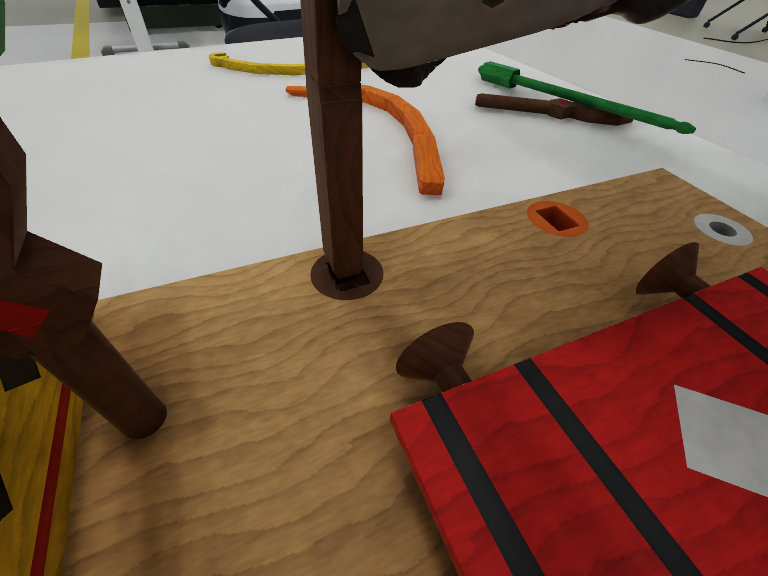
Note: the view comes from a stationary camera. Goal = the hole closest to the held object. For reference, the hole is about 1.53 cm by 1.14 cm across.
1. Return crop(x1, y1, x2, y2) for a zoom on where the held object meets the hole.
crop(240, 110, 430, 300)
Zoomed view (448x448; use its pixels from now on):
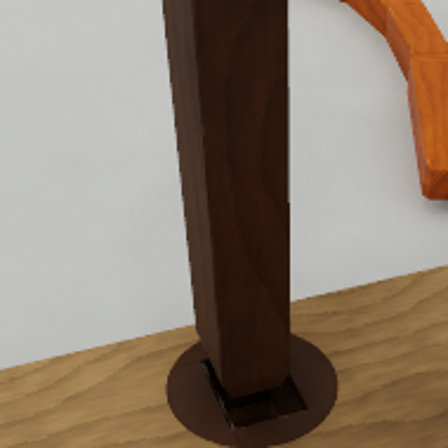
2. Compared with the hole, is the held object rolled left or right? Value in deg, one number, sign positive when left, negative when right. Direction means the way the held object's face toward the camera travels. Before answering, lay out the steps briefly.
Across its bottom, its midline runs from [215, 375] to [270, 361]
Matched to the hole, that would run from [215, 375] to [270, 361]
So it's rolled about 0°
Final answer: 0
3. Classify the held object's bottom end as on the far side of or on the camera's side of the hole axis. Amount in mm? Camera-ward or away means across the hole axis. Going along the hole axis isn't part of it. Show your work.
Bottom at [243, 368], hole at [252, 384]
Gap along the axis ≈ 2.3 mm
Pushed straight in, it lands at [243, 378]
Its miss has a component of 6.0 px away from the camera
Scale that way ≈ 4.28 px/mm
Offset = 6.0 / 4.28 = 1.4 mm
Final answer: far side, 1.4 mm
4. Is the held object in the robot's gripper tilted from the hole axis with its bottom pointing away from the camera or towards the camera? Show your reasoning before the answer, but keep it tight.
If it were straight, the held object would be seen about 46° from end-on
It's seen about 48° from end-on
Its upper end leans 48 - 46 = 2° away from the camera, so its bottom points towards the camera
Final answer: towards
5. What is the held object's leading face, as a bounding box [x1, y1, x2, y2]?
[203, 336, 285, 402]
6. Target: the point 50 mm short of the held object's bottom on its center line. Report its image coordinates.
[225, 62]
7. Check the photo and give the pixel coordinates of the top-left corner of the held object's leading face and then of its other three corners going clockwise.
[203, 349], [257, 336], [285, 388], [227, 402]
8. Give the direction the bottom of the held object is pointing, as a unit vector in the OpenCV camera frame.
[-0.04, 0.70, 0.71]
